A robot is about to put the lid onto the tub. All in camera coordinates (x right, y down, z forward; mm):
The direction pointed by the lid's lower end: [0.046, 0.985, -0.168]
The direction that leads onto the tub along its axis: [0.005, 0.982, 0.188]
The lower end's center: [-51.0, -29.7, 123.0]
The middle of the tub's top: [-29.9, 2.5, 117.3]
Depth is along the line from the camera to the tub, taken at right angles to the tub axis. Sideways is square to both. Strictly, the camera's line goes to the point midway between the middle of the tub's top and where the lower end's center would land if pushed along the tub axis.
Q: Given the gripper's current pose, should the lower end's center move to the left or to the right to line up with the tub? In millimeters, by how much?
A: 16.1 mm right

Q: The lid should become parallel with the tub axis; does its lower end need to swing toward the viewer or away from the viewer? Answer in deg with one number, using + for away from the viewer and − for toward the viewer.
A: 20

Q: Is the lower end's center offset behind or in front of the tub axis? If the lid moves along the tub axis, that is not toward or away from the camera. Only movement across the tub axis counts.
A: Behind

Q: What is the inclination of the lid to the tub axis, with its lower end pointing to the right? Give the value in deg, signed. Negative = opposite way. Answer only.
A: -4
